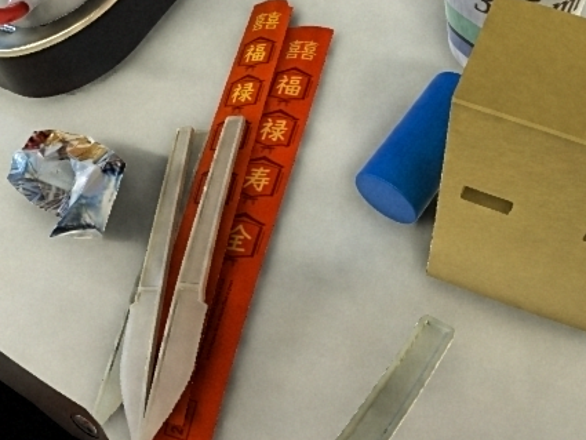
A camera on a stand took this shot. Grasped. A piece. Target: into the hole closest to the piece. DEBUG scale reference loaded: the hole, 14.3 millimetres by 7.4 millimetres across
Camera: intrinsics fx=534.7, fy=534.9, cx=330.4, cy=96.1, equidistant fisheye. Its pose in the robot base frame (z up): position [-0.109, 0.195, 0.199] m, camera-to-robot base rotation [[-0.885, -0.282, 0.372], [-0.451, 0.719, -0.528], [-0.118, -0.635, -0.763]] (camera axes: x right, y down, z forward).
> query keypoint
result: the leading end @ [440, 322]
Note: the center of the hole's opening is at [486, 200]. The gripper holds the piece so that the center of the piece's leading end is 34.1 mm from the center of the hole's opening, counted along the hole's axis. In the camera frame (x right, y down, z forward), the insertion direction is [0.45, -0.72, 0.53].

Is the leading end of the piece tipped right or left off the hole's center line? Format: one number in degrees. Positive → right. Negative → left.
+8
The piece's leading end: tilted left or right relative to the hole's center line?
right
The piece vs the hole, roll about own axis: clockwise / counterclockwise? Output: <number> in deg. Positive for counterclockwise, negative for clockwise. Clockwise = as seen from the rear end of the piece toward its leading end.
+6
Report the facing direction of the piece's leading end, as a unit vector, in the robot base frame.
[-0.14, -0.99, -0.04]
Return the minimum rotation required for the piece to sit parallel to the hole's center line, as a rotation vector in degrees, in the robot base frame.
[-2, 0, 8]
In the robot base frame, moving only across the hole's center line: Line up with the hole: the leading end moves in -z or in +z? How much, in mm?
4.9 mm +z
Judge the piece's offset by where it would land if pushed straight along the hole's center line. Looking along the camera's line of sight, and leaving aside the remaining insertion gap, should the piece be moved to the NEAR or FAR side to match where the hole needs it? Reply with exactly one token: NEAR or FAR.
NEAR
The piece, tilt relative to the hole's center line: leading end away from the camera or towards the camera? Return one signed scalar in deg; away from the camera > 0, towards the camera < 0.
+2
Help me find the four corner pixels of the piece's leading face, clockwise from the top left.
[423, 312], [457, 329], [457, 332], [424, 316]
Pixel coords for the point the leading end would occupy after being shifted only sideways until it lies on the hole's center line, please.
[439, 316]
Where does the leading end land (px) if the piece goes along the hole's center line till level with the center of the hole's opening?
[486, 209]
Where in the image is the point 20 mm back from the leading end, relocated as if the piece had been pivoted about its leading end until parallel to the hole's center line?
[407, 395]
